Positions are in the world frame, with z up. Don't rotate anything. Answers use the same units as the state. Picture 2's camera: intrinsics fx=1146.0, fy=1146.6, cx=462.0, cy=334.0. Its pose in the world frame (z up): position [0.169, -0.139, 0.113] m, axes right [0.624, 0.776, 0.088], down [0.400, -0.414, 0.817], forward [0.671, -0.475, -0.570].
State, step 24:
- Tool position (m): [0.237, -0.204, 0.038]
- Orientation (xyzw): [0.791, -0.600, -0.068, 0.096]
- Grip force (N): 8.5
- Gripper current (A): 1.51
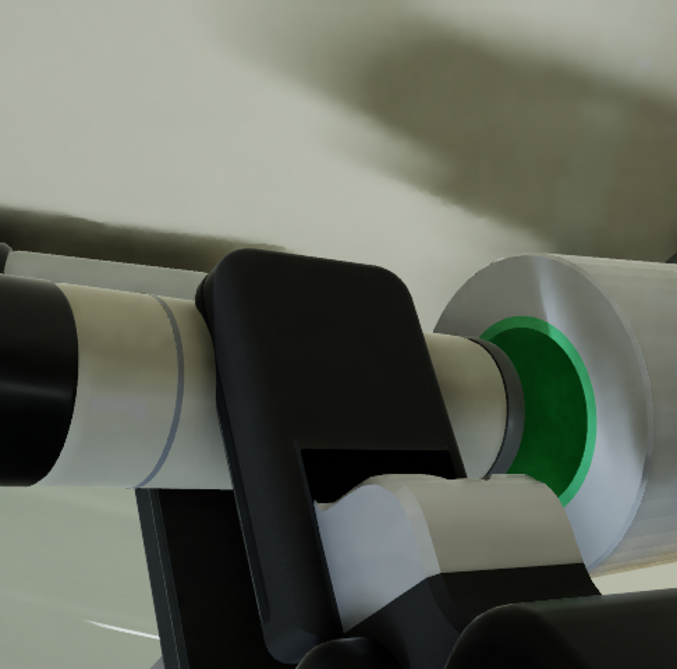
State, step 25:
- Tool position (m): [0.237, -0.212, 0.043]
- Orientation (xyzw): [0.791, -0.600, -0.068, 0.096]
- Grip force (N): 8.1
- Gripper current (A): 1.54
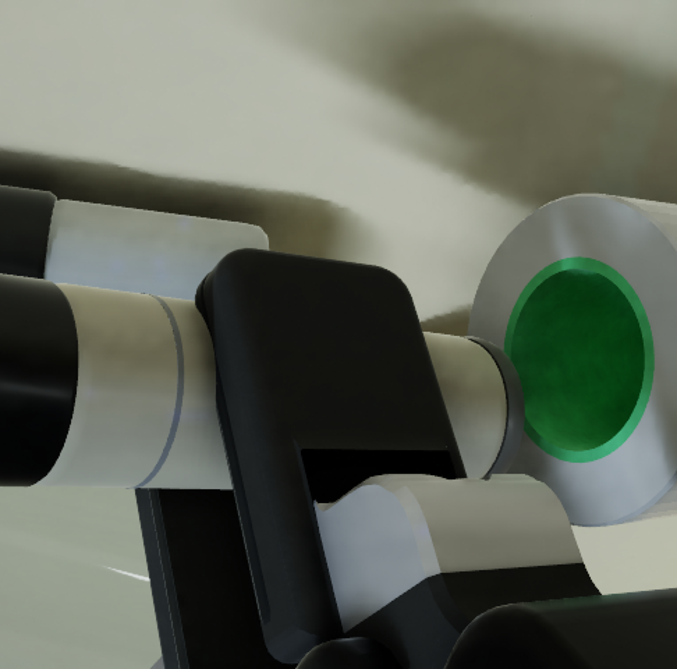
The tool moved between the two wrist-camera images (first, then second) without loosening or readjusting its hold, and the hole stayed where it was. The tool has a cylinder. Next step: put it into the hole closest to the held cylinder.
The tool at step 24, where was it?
[0.237, -0.204, 0.038]
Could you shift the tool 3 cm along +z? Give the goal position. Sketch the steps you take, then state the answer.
Now at [0.237, -0.212, 0.043]
Move by [0.000, 0.000, 0.030]
x: 0.237 + 0.000 = 0.237
y: -0.212 + 0.000 = -0.212
z: 0.043 + 0.030 = 0.073
Answer: [0.237, -0.212, 0.073]
